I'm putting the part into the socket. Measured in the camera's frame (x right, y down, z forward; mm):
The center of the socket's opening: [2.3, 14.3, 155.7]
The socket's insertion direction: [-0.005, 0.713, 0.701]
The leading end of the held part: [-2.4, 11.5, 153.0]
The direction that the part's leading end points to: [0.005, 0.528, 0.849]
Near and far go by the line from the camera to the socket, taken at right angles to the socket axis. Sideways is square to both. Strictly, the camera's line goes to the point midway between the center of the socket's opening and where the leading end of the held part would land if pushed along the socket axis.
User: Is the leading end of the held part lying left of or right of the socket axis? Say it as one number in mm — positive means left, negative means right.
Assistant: 4.7
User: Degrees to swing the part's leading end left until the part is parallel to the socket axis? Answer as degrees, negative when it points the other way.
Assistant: 0
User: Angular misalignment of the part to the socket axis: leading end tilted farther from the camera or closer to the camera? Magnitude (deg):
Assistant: Farther, 14 degrees
